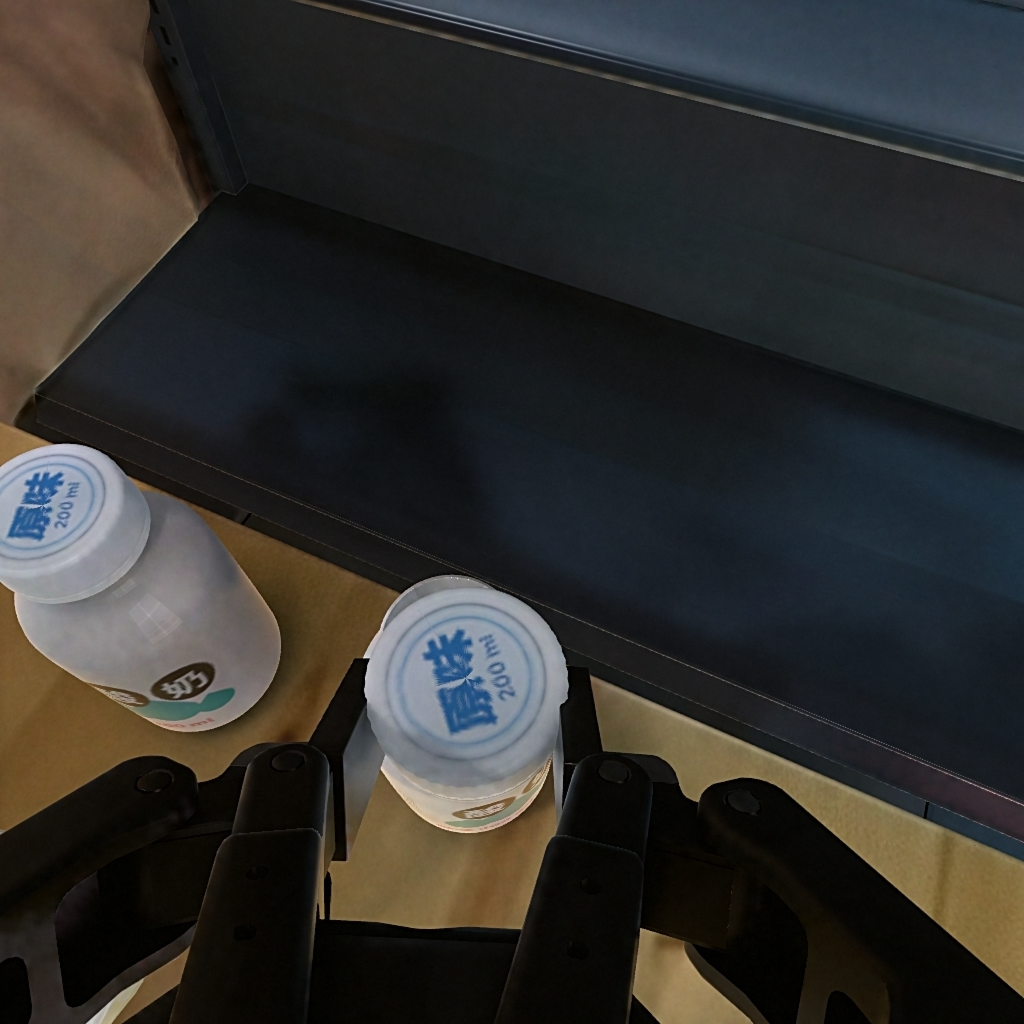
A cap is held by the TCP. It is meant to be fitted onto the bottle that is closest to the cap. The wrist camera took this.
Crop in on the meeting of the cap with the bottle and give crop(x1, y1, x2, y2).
crop(250, 470, 730, 950)
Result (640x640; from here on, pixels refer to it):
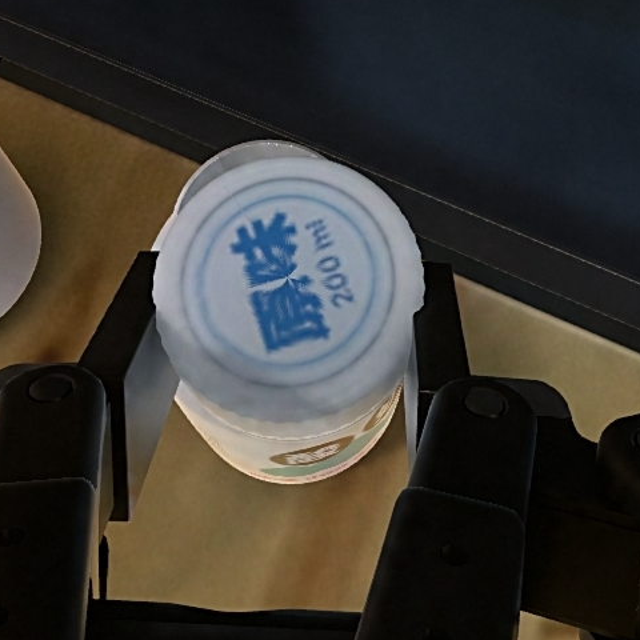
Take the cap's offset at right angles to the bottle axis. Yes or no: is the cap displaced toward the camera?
Yes
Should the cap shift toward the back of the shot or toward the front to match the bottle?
Toward the back
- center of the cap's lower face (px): (294, 309)
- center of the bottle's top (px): (265, 226)
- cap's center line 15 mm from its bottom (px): (288, 281)
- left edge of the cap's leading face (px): (168, 336)
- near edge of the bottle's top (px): (282, 319)
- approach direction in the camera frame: [0.00, 0.49, 0.87]
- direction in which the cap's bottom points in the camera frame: [0.01, 0.49, 0.87]
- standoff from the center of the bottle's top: 10.2 mm
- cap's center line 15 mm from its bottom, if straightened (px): (289, 280)
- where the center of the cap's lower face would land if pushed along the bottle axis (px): (296, 325)
